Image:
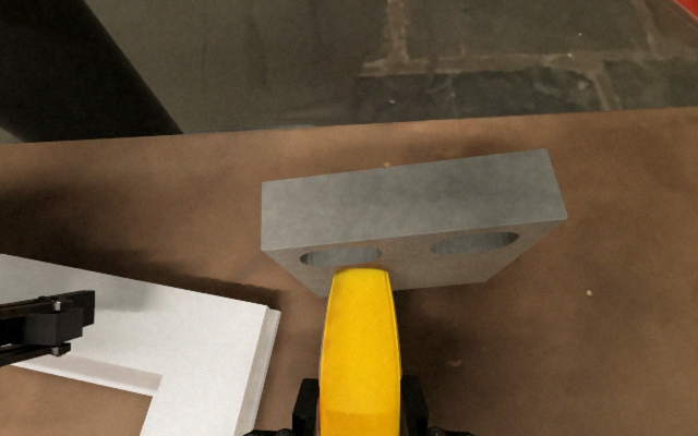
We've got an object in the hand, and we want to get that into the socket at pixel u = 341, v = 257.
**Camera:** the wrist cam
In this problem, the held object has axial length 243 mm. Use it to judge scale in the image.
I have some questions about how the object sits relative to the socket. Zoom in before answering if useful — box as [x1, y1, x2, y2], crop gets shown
[220, 196, 460, 436]
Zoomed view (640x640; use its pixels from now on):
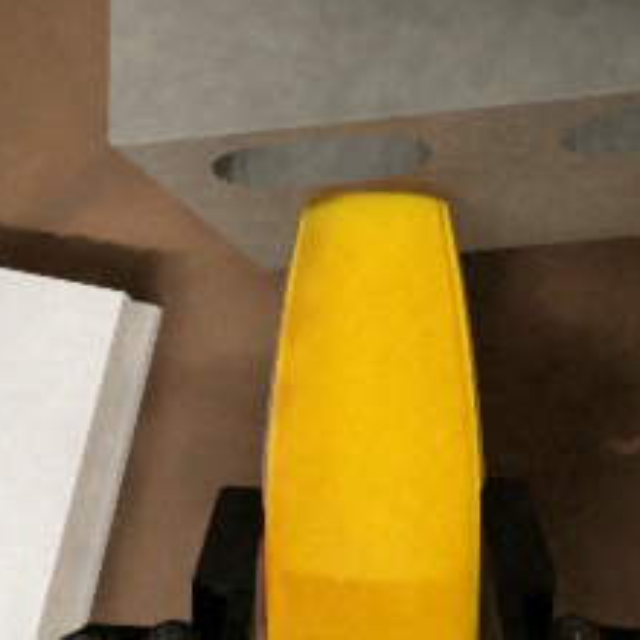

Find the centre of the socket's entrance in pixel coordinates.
[322, 163]

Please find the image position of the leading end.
[375, 196]

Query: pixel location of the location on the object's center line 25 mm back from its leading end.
[374, 349]

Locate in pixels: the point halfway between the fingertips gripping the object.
[370, 531]

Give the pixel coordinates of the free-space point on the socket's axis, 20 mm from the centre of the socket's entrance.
[332, 301]

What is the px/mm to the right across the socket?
6.7

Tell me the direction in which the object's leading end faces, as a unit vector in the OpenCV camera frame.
[0.02, -0.89, 0.46]

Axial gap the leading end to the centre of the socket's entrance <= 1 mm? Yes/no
yes

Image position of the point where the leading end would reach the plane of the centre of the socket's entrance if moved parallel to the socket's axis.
[374, 190]

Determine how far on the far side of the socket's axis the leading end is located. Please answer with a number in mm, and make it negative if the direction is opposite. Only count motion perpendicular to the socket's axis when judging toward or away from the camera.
19.7

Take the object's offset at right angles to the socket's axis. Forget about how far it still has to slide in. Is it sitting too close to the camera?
No

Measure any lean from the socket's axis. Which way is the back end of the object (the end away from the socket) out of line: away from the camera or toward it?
Toward it

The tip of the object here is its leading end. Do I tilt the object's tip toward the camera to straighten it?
Yes.

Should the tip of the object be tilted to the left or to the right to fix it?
The tip should be tilted to the left.
